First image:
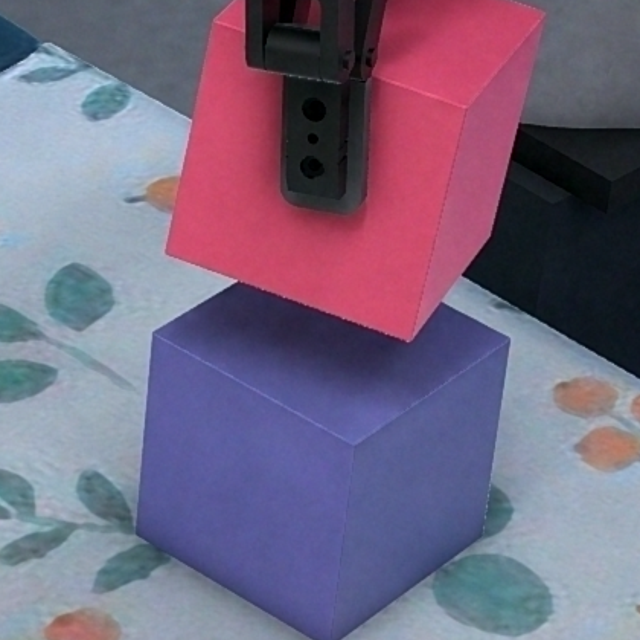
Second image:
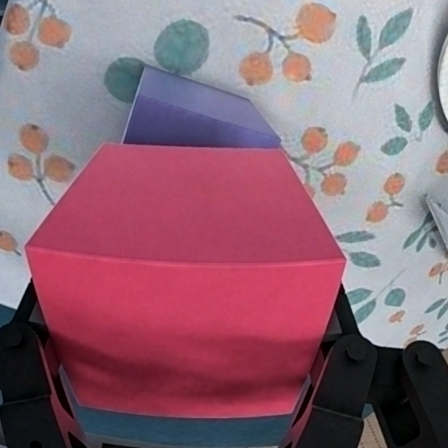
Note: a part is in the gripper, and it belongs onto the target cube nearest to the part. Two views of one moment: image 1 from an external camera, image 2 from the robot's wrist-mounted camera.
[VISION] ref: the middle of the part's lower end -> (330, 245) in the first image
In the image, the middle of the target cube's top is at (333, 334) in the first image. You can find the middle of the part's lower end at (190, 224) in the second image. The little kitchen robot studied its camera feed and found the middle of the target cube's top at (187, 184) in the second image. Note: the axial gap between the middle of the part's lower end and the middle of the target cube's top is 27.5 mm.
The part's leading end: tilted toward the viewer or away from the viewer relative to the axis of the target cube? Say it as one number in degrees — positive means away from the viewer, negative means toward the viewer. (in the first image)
-4.5

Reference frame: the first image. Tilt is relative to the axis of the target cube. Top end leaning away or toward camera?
away

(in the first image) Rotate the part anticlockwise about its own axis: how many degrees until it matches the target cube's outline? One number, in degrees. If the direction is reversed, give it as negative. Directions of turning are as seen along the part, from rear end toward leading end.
-17.9

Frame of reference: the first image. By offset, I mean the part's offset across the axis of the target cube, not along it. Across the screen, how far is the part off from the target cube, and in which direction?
4 mm to the left

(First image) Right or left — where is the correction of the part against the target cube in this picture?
Right

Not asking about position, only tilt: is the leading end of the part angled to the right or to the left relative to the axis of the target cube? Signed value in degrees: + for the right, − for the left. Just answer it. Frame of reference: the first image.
-5.2

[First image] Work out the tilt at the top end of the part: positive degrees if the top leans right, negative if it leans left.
+5.2°
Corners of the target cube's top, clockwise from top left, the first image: (149, 331), (313, 232), (514, 337), (354, 445)
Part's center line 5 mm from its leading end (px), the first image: (334, 229)
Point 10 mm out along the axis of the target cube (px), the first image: (336, 304)
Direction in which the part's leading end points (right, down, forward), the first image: [-0.20, 0.86, 0.47]
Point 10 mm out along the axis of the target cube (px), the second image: (189, 195)
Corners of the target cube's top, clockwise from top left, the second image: (137, 93), (283, 139), (228, 253), (99, 222)
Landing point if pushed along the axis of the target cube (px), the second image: (186, 191)
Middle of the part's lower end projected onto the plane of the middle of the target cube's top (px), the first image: (320, 329)

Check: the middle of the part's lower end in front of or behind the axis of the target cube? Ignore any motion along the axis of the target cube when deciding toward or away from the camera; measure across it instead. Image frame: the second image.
Behind

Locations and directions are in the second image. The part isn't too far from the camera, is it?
Yes, it is.

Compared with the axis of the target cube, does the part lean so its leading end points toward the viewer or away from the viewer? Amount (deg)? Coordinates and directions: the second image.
Away, 4.4 degrees

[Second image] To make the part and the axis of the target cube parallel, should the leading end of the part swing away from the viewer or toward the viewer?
Toward
